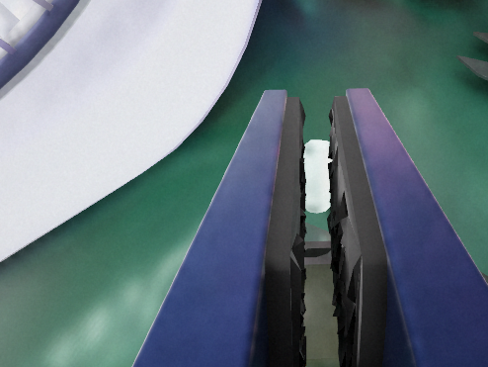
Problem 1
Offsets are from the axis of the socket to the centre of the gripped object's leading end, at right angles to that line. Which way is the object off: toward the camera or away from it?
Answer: Toward the camera, 2 mm.
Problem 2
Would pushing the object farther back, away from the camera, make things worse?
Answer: No
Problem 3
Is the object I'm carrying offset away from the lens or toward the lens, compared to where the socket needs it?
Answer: It's offset toward the lens.
